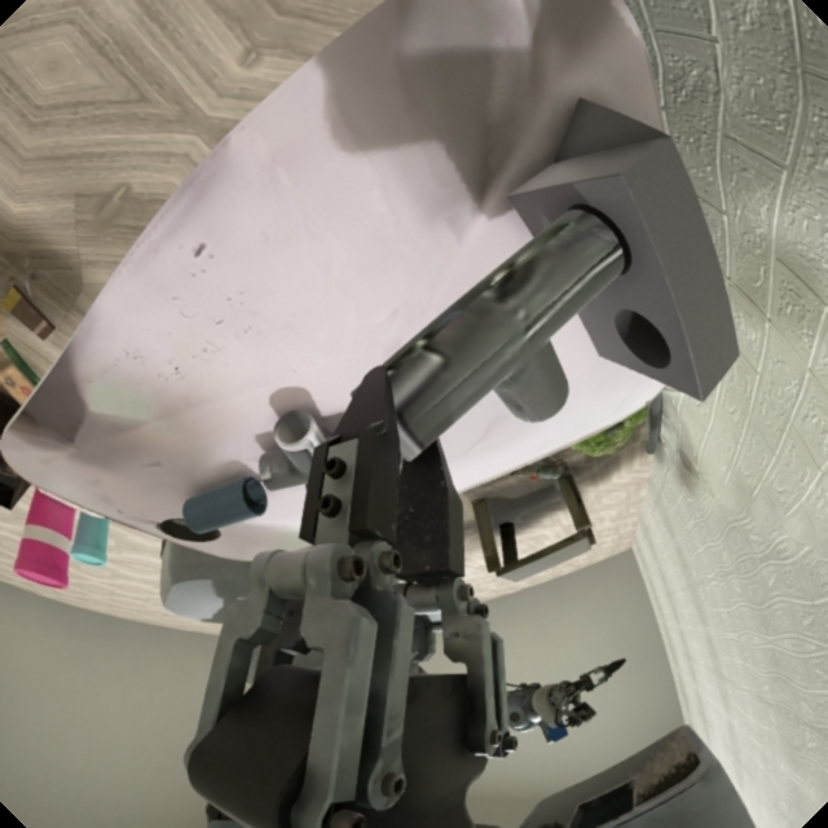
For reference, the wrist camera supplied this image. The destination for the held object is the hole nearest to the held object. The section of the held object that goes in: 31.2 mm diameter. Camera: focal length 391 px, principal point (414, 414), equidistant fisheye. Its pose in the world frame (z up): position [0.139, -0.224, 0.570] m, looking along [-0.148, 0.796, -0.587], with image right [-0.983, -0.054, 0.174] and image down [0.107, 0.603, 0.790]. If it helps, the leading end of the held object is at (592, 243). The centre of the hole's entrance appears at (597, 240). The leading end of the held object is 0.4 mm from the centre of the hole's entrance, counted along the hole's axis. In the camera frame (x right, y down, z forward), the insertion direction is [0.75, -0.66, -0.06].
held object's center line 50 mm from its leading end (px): (502, 320)
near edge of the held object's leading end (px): (610, 228)
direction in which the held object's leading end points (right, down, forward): [0.75, -0.66, -0.03]
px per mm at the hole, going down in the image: 2.7
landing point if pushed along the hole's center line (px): (593, 242)

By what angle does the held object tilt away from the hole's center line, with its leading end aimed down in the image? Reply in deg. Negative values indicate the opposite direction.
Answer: 0

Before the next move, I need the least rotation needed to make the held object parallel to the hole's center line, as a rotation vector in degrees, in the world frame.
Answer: [-1, 0, 1]

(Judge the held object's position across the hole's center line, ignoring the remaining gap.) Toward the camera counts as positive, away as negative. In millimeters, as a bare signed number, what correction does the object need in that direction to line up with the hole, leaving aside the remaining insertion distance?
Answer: 3.3

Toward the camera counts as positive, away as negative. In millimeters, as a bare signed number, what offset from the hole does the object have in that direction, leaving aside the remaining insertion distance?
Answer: -3.3

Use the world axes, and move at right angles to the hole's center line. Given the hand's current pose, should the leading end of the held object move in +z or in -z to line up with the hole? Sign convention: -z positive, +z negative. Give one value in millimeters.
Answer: -2.2

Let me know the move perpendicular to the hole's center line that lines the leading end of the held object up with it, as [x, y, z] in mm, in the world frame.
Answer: [0.4, -2.4, 2.2]

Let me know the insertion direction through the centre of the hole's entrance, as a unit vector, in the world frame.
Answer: [-0.80, -0.48, -0.36]
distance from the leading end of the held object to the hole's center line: 3.3 mm
